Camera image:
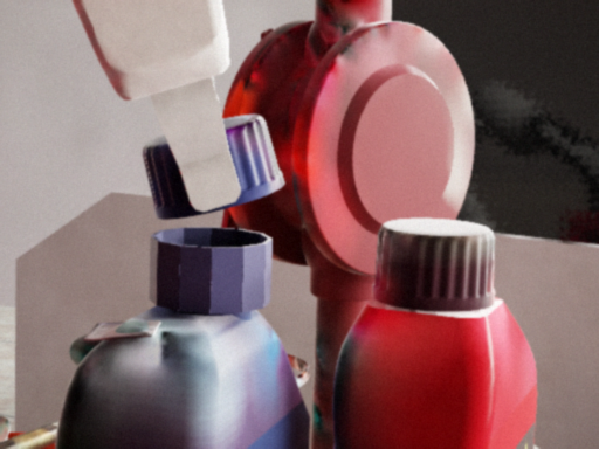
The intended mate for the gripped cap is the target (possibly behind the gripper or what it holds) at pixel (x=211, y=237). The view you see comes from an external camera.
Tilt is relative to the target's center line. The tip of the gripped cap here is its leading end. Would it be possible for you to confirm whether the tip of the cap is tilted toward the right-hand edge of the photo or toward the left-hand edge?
It is tilted toward the right-hand edge.
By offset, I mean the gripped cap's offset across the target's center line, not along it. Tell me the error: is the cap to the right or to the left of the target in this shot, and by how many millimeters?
To the right, 2.7 millimeters
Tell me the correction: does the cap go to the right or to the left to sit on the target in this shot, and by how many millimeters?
To the left, 2.7 millimeters
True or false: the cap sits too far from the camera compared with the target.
True
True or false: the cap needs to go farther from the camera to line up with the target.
False
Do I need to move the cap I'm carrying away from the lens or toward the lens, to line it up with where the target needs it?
I need to move it toward the lens.
